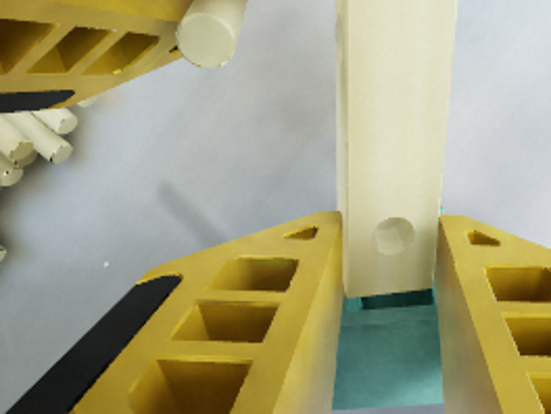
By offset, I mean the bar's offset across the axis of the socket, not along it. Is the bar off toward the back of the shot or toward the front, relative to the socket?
Toward the front
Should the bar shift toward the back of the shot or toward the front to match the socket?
Toward the back
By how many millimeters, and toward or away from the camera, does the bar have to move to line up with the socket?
8.7 mm away from the camera.
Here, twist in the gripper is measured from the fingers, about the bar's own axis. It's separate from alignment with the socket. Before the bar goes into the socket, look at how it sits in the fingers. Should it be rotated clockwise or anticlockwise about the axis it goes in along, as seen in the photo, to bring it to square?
It should be rotated clockwise.
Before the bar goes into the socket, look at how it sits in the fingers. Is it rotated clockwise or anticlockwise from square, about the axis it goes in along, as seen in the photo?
It's rotated anticlockwise from square.
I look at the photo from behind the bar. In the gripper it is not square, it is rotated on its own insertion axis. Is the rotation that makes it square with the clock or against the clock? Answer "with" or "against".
with
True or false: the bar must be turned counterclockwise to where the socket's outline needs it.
False
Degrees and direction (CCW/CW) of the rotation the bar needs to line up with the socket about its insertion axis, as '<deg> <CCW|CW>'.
12.9 CW
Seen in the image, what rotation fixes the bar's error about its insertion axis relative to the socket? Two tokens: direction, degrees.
clockwise 12.9
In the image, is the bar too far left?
Yes
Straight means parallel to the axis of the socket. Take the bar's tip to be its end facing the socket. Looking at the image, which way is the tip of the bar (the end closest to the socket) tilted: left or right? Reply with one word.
left
